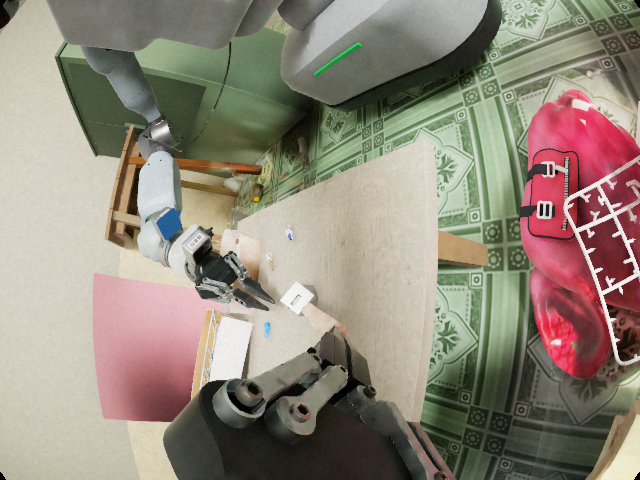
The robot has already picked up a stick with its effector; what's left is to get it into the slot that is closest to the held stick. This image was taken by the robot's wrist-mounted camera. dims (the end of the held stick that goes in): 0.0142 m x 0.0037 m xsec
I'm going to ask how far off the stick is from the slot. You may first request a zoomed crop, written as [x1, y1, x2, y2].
[240, 270, 340, 370]
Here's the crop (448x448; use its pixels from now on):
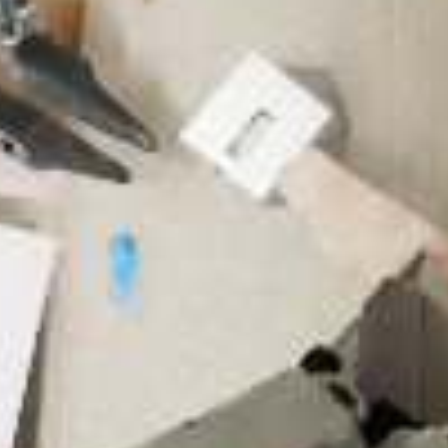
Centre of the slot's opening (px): [250, 135]
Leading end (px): [294, 165]
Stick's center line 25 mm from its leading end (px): [305, 175]
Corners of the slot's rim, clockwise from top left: [260, 106], [276, 119], [239, 164], [223, 151]
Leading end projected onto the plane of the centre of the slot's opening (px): [294, 166]
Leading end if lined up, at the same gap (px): [249, 134]
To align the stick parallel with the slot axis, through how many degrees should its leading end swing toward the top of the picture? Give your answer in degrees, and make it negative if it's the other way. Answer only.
-11.6
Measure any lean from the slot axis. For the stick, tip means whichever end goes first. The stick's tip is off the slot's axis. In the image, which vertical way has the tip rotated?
Up
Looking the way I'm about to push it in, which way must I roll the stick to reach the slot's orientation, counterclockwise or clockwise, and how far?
Counterclockwise, 13.1°.
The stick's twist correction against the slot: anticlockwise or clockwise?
The twist correction is anticlockwise.
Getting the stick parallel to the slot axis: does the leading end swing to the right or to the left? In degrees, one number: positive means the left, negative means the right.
-5.6
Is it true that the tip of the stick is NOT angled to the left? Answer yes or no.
no
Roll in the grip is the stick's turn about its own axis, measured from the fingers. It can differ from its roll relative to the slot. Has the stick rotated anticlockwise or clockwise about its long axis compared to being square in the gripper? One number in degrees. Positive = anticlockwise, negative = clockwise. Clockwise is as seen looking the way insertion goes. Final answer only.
-14.3
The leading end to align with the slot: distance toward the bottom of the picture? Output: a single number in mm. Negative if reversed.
-8.6
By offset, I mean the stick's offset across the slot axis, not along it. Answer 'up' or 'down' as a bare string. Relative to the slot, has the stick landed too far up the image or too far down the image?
down
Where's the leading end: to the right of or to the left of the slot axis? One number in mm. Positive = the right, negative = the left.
12.4
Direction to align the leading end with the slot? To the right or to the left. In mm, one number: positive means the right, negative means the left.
-12.4
